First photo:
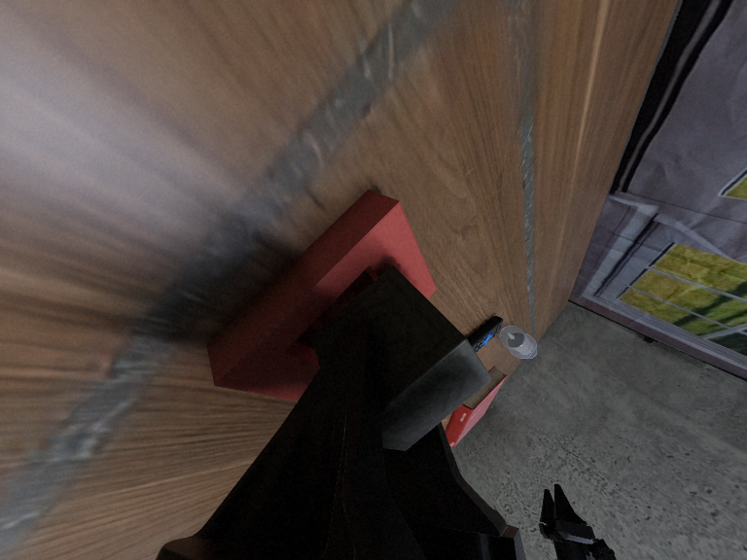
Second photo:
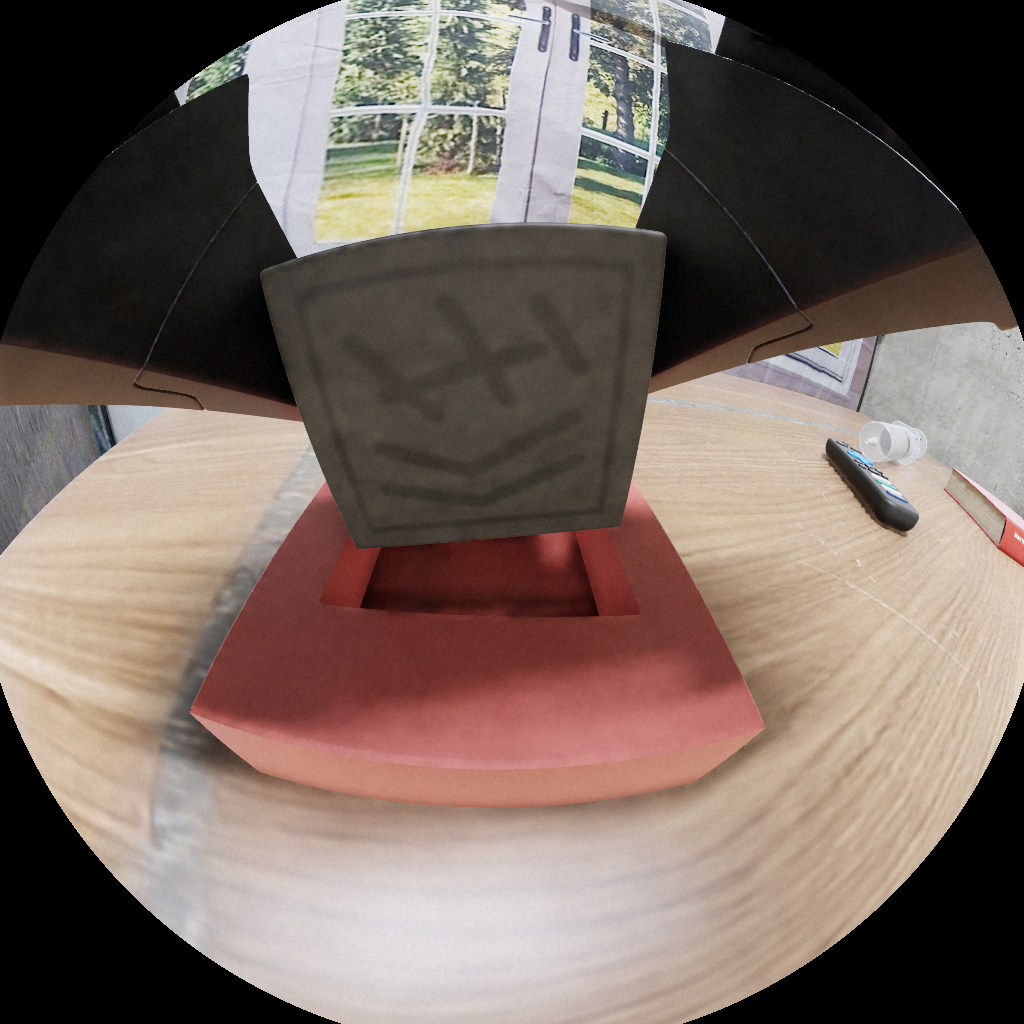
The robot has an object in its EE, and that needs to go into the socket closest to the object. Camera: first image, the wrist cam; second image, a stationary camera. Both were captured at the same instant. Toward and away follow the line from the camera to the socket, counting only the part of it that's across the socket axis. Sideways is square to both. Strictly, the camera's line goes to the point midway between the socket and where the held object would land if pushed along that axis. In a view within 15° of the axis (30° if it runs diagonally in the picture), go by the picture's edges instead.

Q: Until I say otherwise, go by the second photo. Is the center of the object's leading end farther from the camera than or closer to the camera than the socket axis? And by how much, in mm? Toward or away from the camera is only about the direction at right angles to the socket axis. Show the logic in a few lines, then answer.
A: The second photo: leading end at (483, 455), socket at (482, 513)
The first photo: leading end at (376, 322), socket at (354, 327)
Let g be the gap along the axis, d the offset away from the second photo's camera, and s the offset to the right in the second photo
s ≈ -0.5 mm
In the second photo it looks 14.0 mm out along the axis: 0.83 g + 0.55 d = 14.0
In the first photo it looks 11.2 mm across the axis (right is positive): 0.99 d + 0.11 s = 11.2
Solving: g = 9.3 mm, d = 11.4 mm
So: 11.4 mm farther
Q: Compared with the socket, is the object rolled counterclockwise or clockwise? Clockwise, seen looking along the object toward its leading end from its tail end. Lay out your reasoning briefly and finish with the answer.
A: Across its leading end, its midline runs from (379, 466) to (588, 448)
Matched to the socket, that would run from (380, 463) to (589, 451)
So it's rolled about 3° counterclockwise
So: counterclockwise
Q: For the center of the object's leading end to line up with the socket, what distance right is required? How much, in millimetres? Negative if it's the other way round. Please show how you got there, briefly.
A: Leading end at (483, 455), socket at (482, 513)
Gap along the axis ≈ 9.3 mm
Pushed straight in, it lands at (481, 488)
Its miss has a component of 2.2 px left
Scale that way ≈ 4.14 px/mm
Offset = 2.2 / 4.14 = 0.5 mm
So: 0.5
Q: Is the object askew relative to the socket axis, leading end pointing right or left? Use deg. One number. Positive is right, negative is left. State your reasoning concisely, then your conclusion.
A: Leading end at (483, 455)
50 mm back along its center line: (464, 238)
If it were straight, that would be at (496, 240)
The difference has a component of 30.3 px left
At about 5.16 px/mm, that's 30.3 / 5.16 = 5.9 mm
Its tail end leans asin(5.9 / 50) = 7° that way, so its leading end points right
So: 7
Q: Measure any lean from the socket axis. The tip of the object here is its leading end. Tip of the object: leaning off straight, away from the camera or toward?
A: Away
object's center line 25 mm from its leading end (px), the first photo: (397, 355)
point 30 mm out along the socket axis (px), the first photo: (386, 362)
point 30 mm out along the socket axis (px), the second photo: (489, 383)
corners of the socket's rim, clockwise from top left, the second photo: (392, 454), (578, 462), (641, 614), (317, 603)
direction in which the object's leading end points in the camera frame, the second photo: [0.03, 0.73, 0.69]
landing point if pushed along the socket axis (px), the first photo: (367, 313)
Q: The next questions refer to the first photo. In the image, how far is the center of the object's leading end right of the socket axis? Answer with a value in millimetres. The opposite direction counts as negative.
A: 11.2
